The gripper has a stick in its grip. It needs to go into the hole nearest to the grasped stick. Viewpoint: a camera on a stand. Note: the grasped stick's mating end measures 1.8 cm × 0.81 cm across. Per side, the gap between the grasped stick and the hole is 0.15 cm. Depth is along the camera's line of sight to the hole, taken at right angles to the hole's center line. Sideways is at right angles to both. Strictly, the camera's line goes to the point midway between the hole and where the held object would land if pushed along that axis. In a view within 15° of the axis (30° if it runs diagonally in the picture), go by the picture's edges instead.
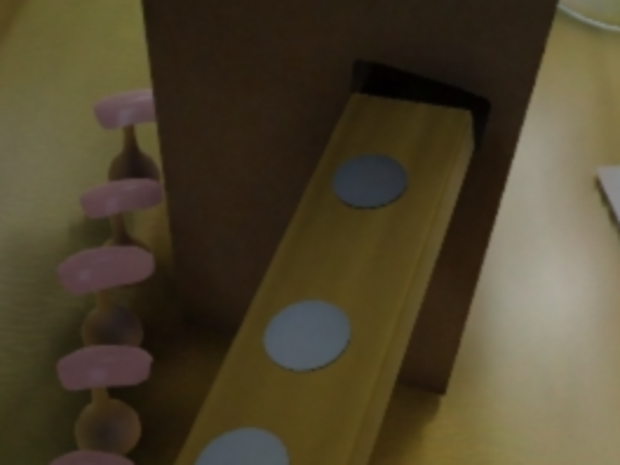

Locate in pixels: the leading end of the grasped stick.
(414, 119)

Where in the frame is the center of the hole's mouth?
(418, 106)

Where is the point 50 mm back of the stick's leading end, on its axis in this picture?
(294, 413)

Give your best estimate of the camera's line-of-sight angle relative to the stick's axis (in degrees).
45.2°

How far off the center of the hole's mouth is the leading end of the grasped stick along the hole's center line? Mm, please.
5 mm

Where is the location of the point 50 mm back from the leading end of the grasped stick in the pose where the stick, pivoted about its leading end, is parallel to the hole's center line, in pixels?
(297, 398)

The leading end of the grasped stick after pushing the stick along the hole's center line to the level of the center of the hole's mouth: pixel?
(423, 98)

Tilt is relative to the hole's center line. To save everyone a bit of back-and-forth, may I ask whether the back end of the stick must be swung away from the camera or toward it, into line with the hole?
Toward

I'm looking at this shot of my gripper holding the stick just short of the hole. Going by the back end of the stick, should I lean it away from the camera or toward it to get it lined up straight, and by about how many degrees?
Toward the camera, 4.2°

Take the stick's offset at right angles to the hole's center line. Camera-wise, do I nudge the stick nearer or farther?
farther

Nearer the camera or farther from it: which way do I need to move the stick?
Farther from it.

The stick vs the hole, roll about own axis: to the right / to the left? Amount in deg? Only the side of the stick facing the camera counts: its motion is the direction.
Left, 11.6°

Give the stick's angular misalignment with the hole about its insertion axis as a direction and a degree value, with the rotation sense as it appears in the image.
anticlockwise 11.6 deg

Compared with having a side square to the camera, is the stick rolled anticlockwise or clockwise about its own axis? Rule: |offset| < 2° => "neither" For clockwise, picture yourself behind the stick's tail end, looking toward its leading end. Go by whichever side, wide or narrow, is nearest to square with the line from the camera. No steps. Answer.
Anticlockwise
